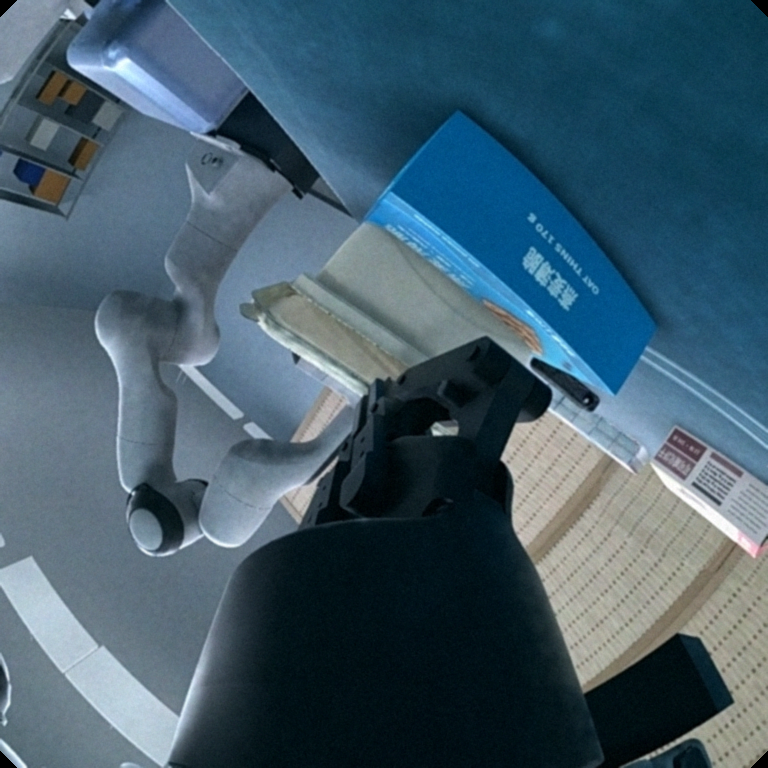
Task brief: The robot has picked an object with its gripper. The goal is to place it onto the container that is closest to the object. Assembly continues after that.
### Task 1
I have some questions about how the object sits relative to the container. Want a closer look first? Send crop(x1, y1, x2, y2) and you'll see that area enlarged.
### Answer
crop(170, 90, 610, 530)
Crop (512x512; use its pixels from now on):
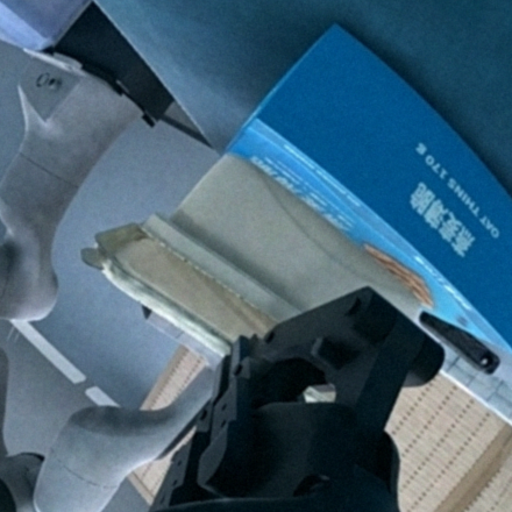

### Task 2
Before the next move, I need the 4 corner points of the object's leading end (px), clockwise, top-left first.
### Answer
[78, 236], [142, 218], [343, 356], [400, 448]

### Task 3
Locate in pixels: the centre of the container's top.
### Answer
[265, 303]

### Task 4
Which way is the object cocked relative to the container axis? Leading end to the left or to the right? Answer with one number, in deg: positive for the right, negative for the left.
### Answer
1

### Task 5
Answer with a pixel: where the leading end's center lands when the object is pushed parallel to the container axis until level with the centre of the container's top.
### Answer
[259, 301]

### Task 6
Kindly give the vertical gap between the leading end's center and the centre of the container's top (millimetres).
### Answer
8.6

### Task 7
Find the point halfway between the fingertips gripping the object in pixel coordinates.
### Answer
[248, 367]

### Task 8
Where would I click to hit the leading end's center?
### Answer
[250, 313]

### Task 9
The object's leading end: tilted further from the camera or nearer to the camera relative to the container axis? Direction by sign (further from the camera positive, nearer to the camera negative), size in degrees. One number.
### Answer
-6

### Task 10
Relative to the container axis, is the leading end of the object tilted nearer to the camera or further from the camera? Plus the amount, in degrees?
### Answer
6° nearer

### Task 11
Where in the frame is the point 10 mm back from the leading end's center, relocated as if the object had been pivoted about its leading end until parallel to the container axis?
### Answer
[241, 327]

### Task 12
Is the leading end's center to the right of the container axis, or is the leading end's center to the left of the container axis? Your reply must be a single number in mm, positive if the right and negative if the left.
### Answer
-3.5

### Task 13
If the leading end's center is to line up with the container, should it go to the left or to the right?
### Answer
Right

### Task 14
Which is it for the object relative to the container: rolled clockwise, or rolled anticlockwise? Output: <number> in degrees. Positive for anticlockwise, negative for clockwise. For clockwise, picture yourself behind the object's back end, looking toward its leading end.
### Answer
6
